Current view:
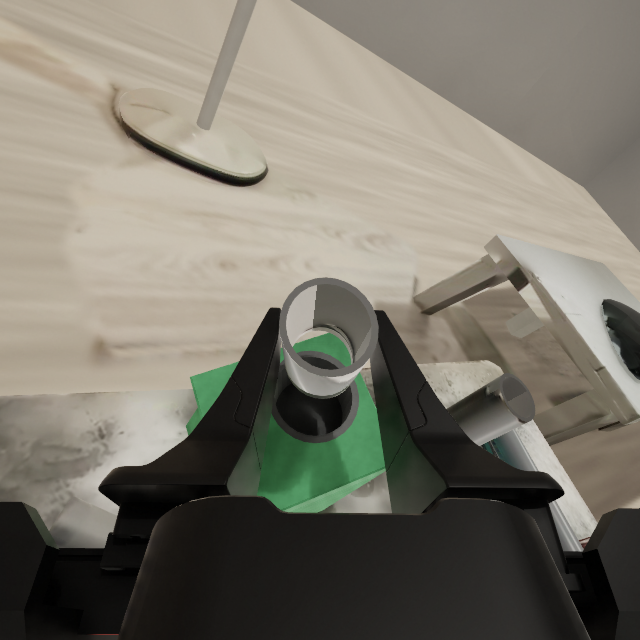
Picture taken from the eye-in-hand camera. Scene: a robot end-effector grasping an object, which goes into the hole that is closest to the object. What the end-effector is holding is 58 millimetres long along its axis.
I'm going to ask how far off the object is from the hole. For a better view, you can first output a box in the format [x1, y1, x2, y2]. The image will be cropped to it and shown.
[180, 270, 410, 500]
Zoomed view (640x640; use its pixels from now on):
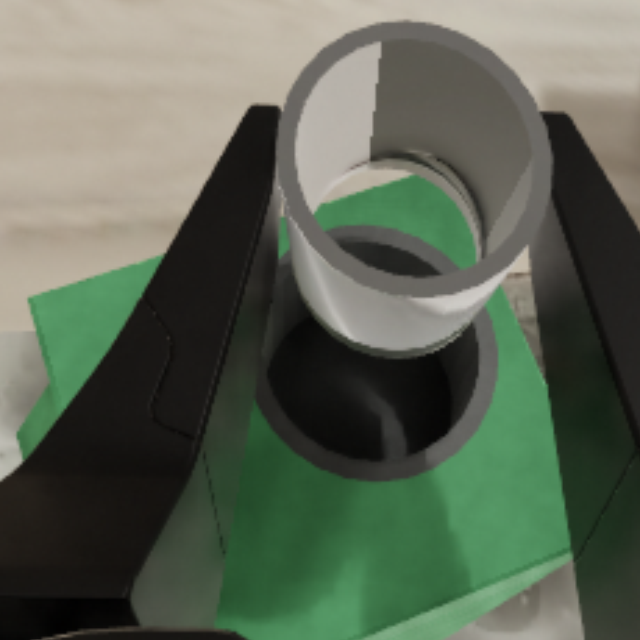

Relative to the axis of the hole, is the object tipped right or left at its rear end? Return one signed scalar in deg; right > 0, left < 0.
-0.1

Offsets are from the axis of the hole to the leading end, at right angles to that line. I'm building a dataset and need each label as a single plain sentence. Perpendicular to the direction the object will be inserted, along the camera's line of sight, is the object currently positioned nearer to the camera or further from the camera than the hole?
It is positioned further from the camera.

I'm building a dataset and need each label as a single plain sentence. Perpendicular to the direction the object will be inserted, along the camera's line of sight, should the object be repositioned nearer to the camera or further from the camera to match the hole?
It should be repositioned nearer to the camera.

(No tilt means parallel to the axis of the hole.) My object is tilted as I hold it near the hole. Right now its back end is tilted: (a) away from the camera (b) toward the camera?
b

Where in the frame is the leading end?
x=390, y=254

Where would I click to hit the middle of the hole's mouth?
x=370, y=346

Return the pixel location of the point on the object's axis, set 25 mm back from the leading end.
x=398, y=219

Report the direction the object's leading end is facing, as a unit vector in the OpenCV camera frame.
[-0.05, 0.30, 0.95]

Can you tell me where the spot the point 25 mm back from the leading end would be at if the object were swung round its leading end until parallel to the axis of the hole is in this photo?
x=405, y=192

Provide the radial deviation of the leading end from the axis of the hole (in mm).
11.1
